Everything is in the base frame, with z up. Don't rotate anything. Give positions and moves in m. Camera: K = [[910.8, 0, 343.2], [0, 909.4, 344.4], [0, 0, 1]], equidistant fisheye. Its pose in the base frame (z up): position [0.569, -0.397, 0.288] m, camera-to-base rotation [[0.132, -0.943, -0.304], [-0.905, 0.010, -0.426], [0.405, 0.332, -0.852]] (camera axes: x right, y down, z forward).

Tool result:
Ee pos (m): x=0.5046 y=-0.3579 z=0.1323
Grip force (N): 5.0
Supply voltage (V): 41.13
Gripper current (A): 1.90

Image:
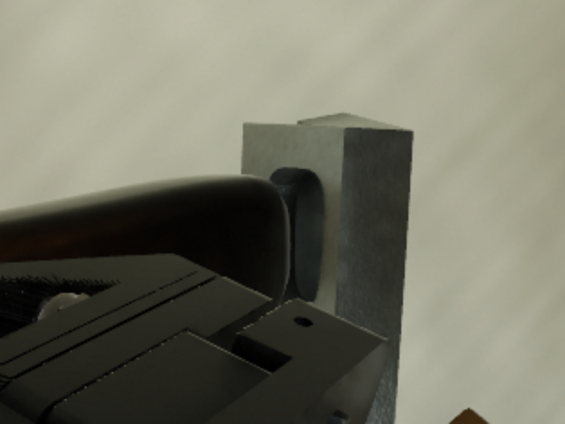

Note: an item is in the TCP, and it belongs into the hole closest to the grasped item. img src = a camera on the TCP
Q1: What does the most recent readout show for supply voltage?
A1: 41.13 V
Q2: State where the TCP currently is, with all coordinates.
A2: x=0.5046 y=-0.3579 z=0.1323
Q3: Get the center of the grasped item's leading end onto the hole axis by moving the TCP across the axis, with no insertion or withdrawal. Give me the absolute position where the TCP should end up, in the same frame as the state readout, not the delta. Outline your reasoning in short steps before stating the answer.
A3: Now at x=0.5046 y=-0.3579 z=0.1323
Move by x=-0.0008 y=0.0008 z=-0.0019
x: 0.5046 - 0.0008 = 0.5038
y: -0.3579 + 0.0008 = -0.3571
z: 0.1323 - 0.0019 = 0.1304
Final answer: x=0.5038 y=-0.3571 z=0.1304
